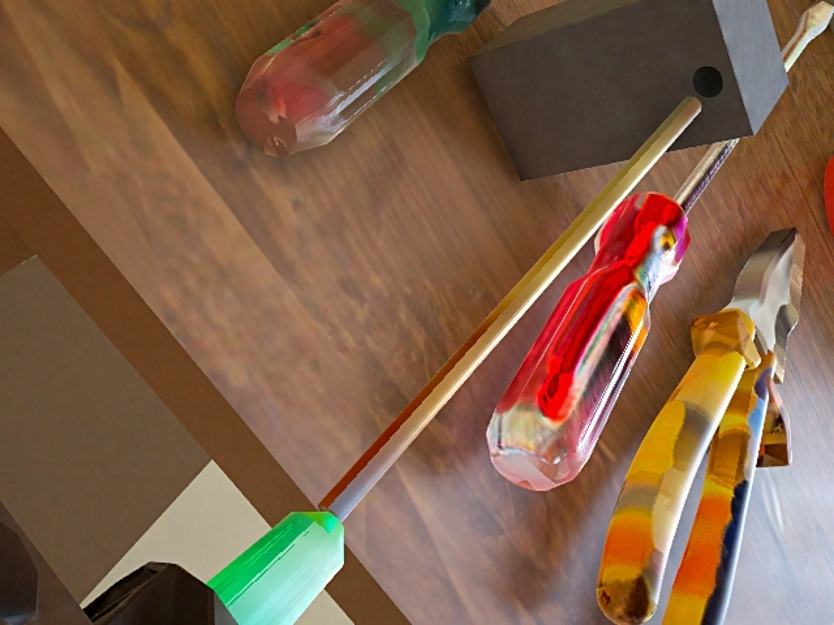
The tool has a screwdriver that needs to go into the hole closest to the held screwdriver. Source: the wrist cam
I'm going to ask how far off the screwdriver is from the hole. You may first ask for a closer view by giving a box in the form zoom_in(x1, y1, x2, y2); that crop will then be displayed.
zoom_in(600, 30, 740, 170)
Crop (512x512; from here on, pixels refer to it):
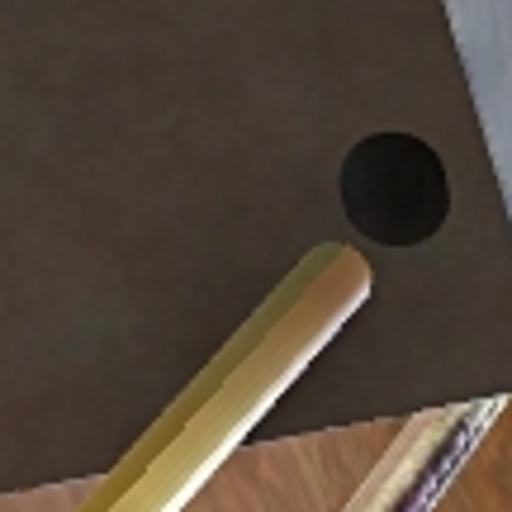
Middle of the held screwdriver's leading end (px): (339, 272)
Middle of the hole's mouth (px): (394, 189)
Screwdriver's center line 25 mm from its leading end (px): (150, 459)
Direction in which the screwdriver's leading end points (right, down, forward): [0.61, -0.57, 0.55]
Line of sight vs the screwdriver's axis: 35°
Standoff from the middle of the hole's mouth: 11.2 mm
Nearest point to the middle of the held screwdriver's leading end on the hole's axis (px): (336, 262)
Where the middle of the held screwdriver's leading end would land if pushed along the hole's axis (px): (397, 199)
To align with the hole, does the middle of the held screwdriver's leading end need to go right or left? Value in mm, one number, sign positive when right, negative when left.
-0.3
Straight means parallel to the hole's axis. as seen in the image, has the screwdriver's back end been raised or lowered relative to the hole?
it's been lowered.
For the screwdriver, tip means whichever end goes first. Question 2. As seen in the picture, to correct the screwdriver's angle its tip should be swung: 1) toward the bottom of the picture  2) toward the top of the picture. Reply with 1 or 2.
1
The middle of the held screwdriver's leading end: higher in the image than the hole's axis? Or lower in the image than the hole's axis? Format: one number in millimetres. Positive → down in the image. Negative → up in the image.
0.6
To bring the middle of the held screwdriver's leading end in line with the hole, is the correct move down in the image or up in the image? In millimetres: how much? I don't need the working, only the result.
Up, 0.6 mm
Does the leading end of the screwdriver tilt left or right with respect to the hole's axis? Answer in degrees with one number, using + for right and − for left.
6
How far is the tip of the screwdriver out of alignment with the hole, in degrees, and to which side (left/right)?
6 degrees, right
